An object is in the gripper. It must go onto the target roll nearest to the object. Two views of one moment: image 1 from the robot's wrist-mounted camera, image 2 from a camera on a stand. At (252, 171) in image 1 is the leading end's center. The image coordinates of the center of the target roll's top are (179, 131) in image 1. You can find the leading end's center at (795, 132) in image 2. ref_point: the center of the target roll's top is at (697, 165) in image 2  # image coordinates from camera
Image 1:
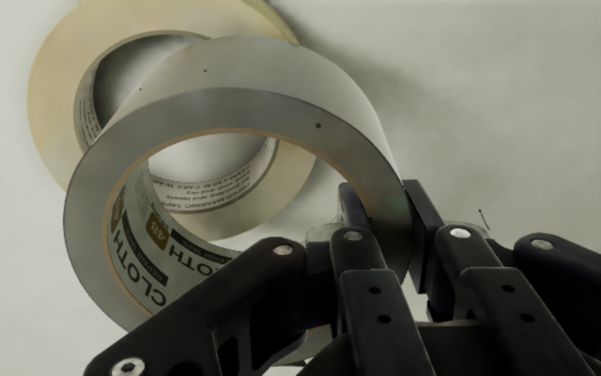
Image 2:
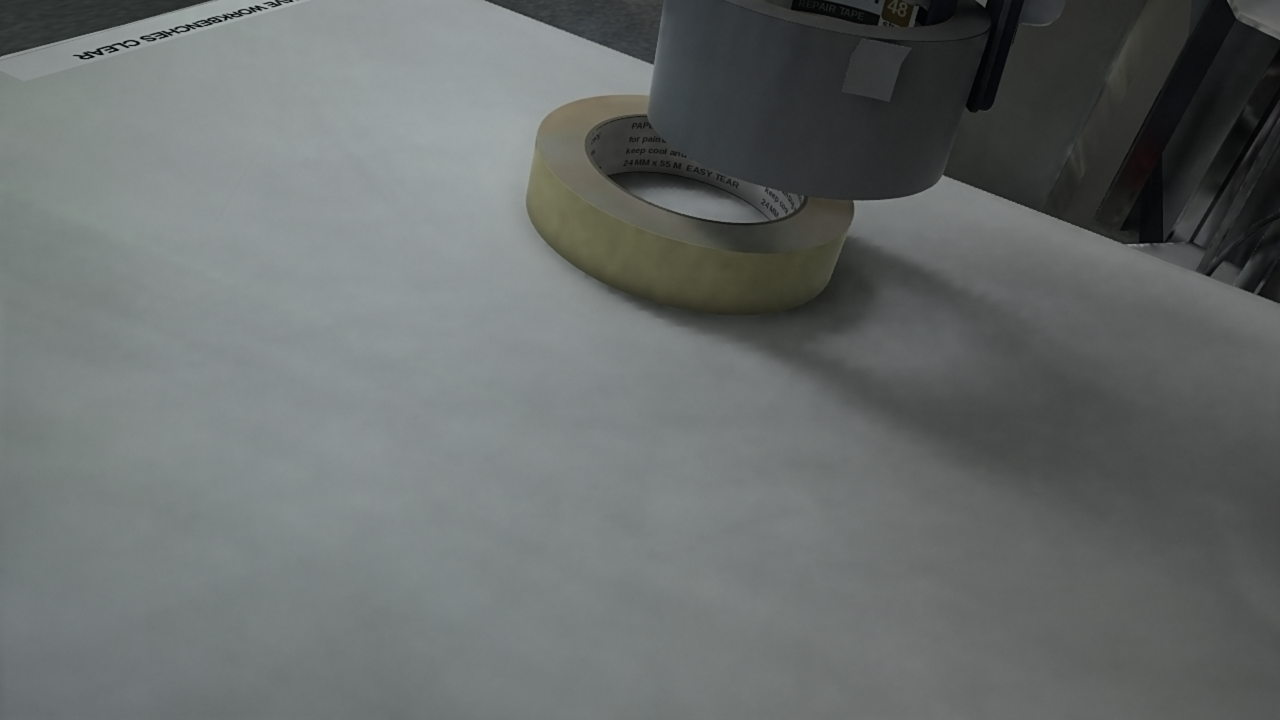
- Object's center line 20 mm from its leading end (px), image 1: (248, 199)
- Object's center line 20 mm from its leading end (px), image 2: (809, 75)
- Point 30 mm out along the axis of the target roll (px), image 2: (719, 86)
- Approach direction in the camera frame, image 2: [-0.21, 0.79, 0.57]
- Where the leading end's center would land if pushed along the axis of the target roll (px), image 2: (775, 192)
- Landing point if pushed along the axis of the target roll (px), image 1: (251, 142)
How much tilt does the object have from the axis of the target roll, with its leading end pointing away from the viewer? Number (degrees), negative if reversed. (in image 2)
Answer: -1
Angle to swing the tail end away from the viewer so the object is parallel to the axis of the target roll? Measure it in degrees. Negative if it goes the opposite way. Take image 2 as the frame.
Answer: -1
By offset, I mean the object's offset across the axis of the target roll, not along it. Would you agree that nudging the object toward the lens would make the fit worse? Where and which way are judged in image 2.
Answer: Yes
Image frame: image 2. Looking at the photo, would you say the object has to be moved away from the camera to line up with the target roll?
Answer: Yes
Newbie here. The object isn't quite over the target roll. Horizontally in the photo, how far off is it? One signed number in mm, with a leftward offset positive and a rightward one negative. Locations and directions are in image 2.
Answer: -29 mm
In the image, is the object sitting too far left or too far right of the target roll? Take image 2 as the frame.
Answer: Right
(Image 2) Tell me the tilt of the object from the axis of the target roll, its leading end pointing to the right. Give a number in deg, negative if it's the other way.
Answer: 4
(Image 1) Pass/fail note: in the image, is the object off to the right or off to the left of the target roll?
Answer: Off to the right
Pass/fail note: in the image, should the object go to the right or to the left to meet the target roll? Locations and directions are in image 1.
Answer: To the left
